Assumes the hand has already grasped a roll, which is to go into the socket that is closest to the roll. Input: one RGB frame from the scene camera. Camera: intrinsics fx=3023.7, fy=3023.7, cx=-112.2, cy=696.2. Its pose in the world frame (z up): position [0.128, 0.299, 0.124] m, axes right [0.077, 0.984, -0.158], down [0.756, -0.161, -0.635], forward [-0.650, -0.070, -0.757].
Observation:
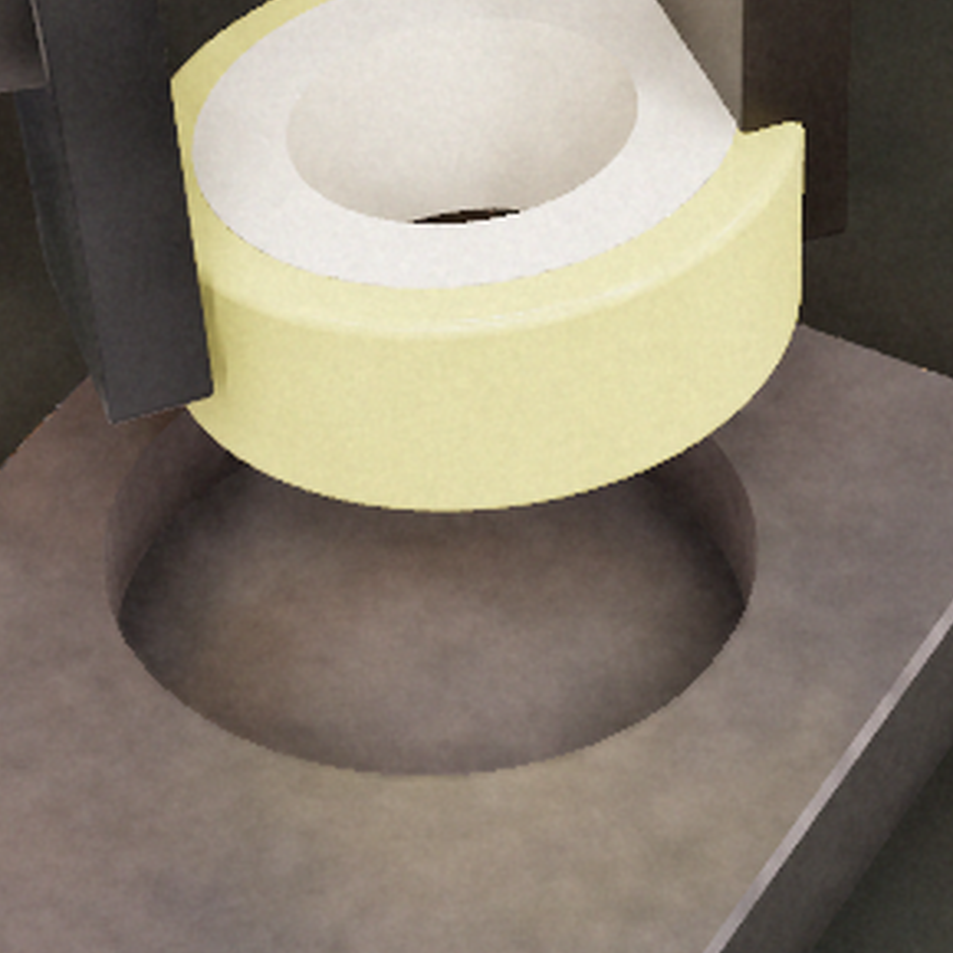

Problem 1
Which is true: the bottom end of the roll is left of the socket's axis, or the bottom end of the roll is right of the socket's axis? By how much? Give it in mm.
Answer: 3.9 mm right

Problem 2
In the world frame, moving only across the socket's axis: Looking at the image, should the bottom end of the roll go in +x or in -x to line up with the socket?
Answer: +x

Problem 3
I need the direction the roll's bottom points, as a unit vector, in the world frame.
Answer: [0.04, 0.07, -1.00]

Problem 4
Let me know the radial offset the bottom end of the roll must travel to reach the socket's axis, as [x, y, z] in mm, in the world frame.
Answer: [8.9, -5.6, 0.0]

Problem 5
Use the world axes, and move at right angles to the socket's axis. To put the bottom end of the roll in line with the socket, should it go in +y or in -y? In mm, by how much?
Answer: 5.6 mm -y

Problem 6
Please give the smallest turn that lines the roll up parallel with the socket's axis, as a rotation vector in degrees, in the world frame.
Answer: [-4, 2, 0]

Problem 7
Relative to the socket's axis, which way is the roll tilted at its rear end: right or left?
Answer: left

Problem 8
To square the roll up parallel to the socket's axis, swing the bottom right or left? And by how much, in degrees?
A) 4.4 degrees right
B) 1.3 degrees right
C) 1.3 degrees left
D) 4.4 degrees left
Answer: D

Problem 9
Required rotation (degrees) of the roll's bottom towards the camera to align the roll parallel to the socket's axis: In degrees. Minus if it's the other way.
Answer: -1.3

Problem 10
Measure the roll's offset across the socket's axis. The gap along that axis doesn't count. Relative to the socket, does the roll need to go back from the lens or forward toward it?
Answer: Forward toward the lens, 9.7 mm.

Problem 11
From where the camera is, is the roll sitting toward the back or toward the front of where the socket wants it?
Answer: back

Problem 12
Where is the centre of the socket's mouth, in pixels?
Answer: (422,540)

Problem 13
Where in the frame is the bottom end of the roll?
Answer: (474,309)

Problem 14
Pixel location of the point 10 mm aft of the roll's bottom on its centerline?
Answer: (460,197)

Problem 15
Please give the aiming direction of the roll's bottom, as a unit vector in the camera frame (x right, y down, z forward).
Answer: [0.23, 0.65, 0.73]

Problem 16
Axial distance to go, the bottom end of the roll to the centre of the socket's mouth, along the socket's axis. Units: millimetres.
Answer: 12.8 mm

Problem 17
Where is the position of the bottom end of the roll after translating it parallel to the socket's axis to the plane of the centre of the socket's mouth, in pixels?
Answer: (476,439)

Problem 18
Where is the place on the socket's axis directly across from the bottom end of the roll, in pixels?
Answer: (418,412)
